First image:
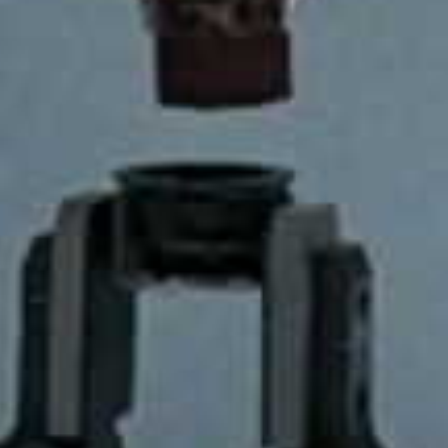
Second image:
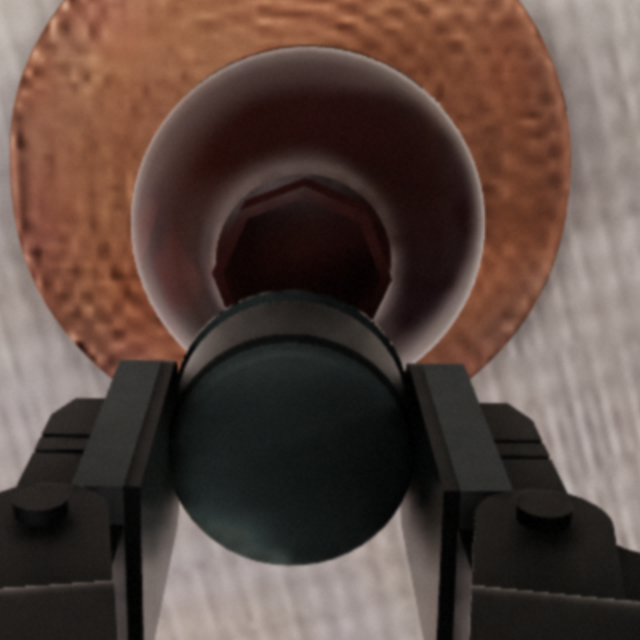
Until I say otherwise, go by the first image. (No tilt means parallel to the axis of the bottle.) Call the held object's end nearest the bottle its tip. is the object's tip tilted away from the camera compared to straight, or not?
yes
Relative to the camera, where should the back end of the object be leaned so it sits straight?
Away from the camera
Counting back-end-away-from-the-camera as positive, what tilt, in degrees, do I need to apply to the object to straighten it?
6 degrees
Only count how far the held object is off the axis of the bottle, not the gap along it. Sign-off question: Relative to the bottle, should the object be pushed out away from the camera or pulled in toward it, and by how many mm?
Out away from the camera, 14.2 mm
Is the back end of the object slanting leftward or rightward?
It slants leftward.
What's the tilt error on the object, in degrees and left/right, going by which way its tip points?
3° right
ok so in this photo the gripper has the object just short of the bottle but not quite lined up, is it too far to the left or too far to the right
too far to the left
